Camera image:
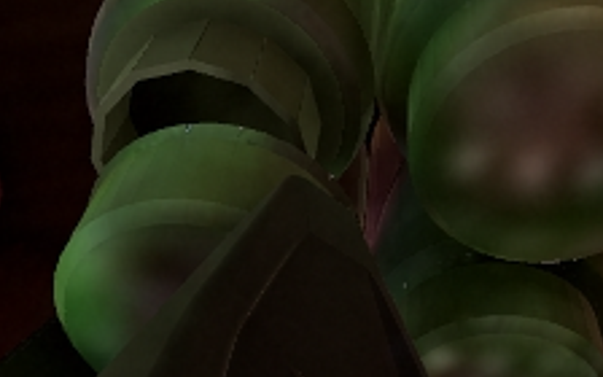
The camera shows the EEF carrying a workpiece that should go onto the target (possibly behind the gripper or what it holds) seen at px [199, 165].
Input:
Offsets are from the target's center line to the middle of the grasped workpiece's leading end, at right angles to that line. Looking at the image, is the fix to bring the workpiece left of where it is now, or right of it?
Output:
The fix is to bring it left.
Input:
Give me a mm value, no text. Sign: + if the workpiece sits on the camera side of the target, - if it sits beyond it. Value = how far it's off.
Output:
-6.0
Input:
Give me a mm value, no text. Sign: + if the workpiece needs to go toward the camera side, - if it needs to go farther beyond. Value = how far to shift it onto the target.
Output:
6.0
